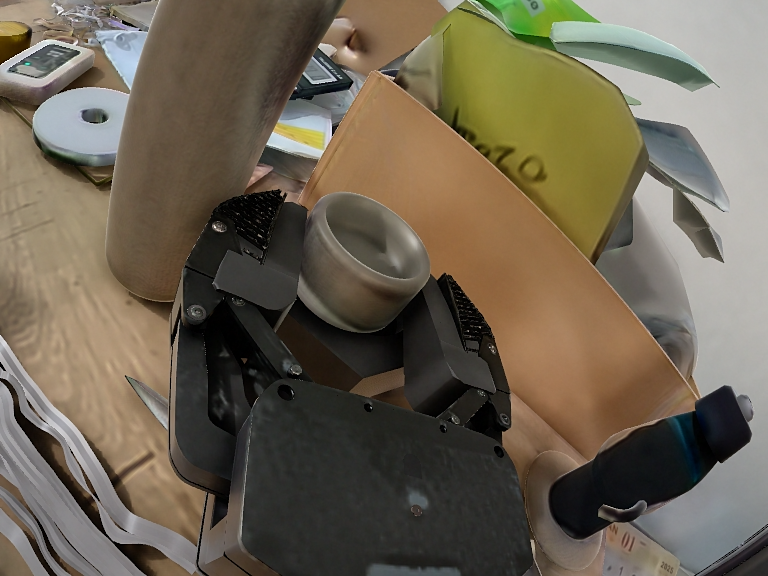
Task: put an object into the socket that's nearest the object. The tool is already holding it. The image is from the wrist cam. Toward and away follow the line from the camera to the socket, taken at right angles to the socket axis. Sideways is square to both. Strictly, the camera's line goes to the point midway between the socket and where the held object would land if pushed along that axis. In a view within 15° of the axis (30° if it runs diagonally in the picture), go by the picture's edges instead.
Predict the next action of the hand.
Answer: Shift the object 9 mm to the right and 11 mm further from the camera. Then slide it straight in.
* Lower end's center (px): (341, 285)
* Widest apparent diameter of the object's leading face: 117 px
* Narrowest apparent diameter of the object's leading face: 74 px
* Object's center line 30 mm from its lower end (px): (371, 244)
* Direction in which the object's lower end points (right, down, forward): [-0.52, 0.63, 0.57]
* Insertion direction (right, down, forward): [-0.53, 0.62, 0.58]
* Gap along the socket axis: 1 mm
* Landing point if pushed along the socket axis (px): (340, 286)
